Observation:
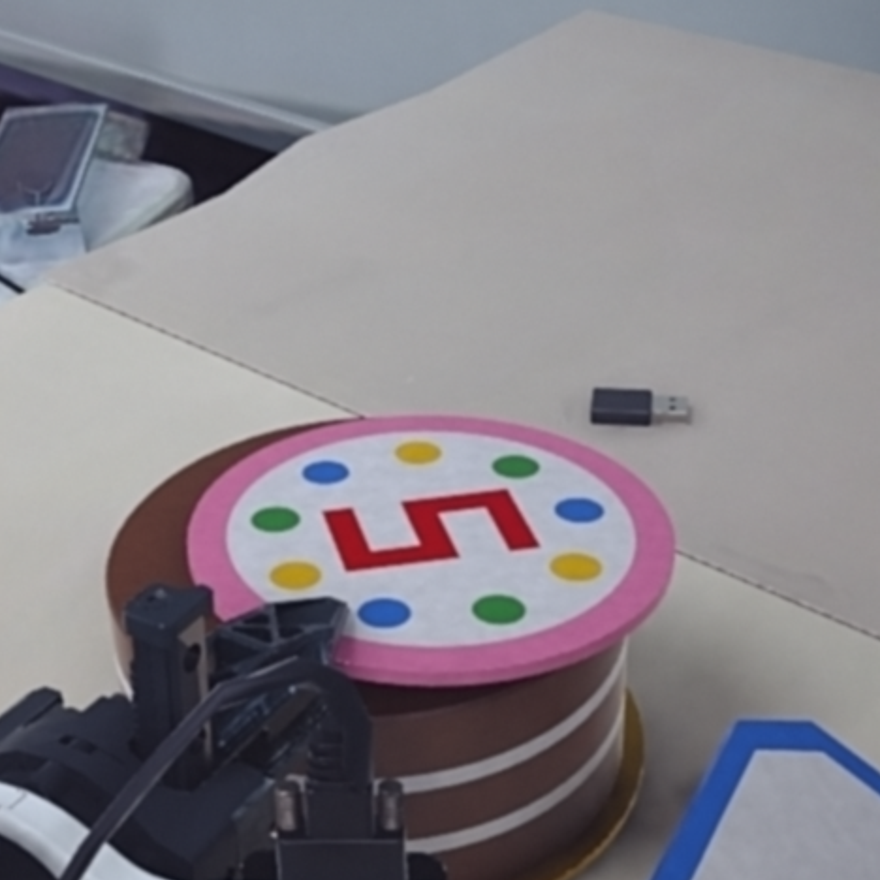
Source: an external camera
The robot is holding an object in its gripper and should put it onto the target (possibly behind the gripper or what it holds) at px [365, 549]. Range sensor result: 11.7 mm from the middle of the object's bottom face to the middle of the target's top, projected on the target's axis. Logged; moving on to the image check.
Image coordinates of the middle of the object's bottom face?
(429, 542)
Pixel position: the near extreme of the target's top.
(367, 720)
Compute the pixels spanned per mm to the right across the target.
3.7
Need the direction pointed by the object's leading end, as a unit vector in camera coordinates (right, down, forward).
[0.03, 0.86, 0.51]
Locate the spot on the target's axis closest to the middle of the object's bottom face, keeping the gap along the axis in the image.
(363, 513)
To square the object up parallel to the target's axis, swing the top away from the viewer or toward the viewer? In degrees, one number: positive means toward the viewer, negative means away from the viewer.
+3
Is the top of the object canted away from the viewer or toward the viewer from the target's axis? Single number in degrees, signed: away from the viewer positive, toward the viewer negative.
+3
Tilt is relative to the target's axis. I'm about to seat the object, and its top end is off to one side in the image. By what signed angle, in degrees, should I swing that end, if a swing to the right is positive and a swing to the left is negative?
-2°
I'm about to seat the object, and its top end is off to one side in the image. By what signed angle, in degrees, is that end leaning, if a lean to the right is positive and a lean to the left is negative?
2°
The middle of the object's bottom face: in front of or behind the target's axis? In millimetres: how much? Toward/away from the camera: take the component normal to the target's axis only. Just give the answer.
14.3 mm in front
